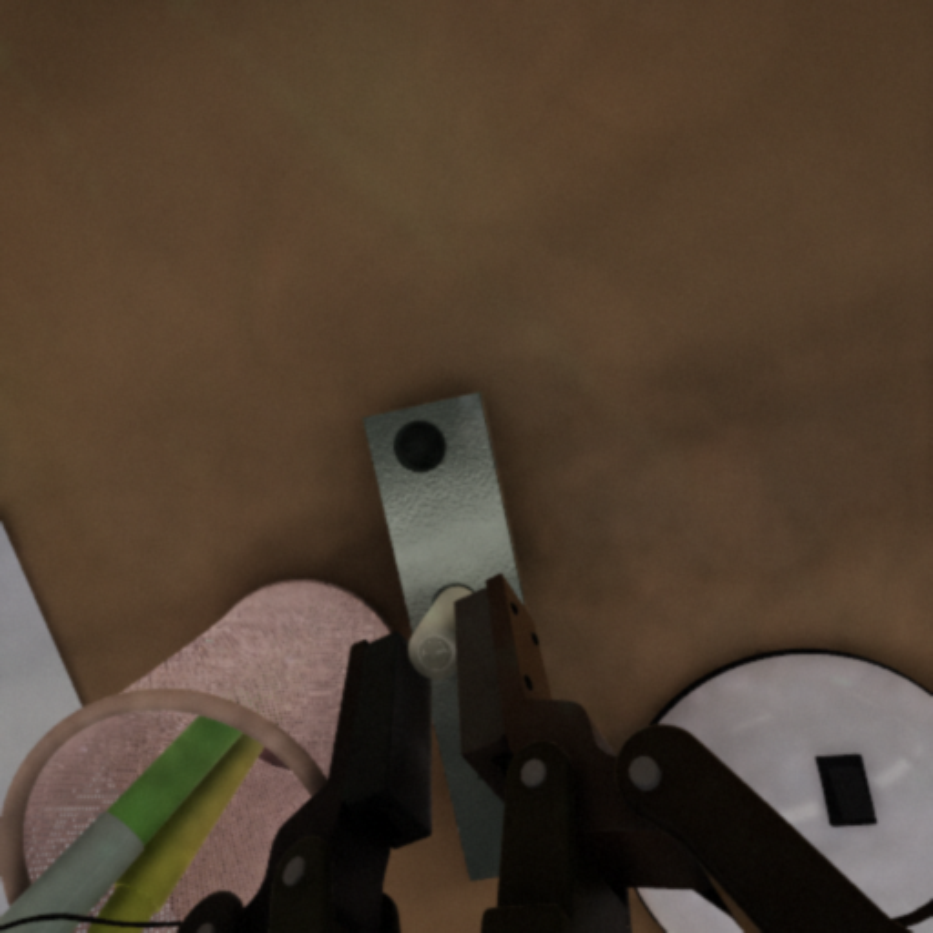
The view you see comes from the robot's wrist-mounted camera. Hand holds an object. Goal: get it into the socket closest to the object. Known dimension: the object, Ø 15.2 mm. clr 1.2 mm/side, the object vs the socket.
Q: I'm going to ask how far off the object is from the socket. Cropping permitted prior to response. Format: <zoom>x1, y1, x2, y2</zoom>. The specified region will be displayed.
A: <zoom>380, 540, 570, 730</zoom>
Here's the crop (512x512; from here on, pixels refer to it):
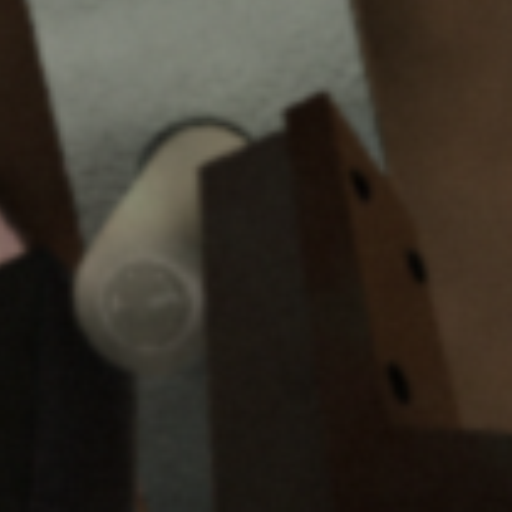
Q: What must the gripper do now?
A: Tilt the object's tail end 5 degrees right and 2 degrees to the far side, pivoting on its leading end. Move the object 3.2 mm to the far side. Then push it straight in.
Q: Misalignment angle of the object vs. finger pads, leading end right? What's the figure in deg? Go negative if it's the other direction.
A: -2
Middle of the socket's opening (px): (202, 184)
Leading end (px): (208, 186)
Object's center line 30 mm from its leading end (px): (162, 272)
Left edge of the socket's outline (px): (135, 170)
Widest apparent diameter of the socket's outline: 138 px
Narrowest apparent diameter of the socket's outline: 131 px
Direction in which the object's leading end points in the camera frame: [0.14, -0.04, 0.99]
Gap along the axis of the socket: 8.8 mm
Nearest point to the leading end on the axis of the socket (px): (197, 209)
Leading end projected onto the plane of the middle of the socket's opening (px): (213, 161)
